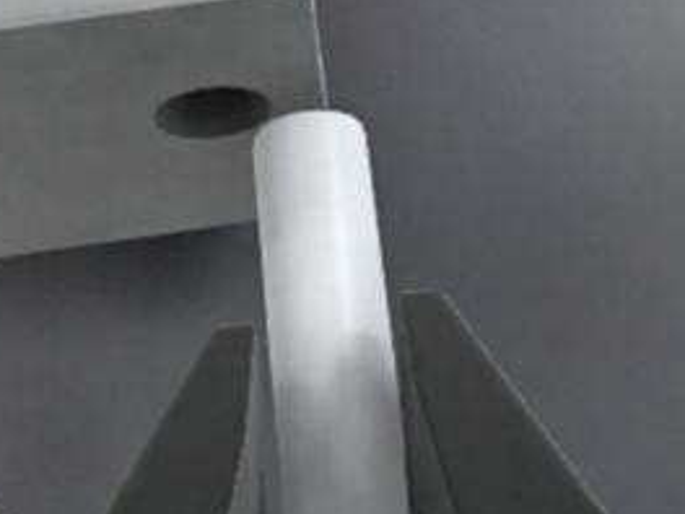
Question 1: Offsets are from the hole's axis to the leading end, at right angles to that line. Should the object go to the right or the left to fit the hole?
It should go to the left.
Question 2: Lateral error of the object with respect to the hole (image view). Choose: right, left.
Right
